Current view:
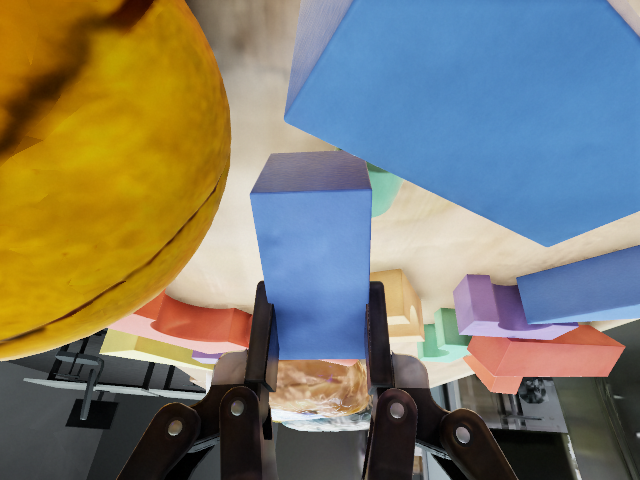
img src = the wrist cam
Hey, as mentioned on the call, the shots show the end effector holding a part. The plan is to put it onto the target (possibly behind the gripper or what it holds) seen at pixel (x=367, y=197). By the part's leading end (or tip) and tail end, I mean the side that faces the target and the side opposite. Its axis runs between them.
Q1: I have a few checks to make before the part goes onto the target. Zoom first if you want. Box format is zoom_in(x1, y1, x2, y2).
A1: zoom_in(210, 80, 500, 370)
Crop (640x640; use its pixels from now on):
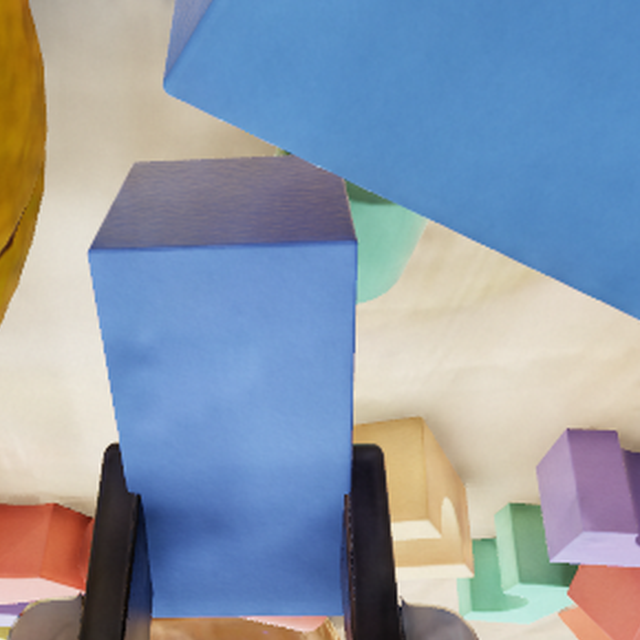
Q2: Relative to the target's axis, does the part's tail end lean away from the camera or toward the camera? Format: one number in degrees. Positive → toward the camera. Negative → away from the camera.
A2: 27.5
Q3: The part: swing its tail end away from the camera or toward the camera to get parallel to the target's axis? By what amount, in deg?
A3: Away, 27.5 degrees
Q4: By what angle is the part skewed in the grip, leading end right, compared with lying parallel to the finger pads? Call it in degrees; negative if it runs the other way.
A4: -0.4
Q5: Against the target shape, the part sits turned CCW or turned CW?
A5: CCW
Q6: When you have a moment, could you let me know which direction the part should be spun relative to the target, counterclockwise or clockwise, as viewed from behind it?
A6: Clockwise
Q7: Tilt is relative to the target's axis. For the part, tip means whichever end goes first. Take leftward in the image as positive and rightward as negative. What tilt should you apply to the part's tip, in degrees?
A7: -2.2°
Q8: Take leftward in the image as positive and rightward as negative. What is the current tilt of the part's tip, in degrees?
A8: 2.2°
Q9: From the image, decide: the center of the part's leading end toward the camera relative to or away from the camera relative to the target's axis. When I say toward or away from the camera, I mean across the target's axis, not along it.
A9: Toward
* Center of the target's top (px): (348, 260)
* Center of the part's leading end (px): (245, 338)
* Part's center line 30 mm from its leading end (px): (240, 430)
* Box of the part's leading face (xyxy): [131, 151, 339, 480]
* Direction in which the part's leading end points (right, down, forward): [0.04, -0.53, 0.85]
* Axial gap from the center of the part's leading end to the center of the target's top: 21.9 mm
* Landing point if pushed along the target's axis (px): (251, 252)
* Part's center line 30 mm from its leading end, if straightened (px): (236, 479)
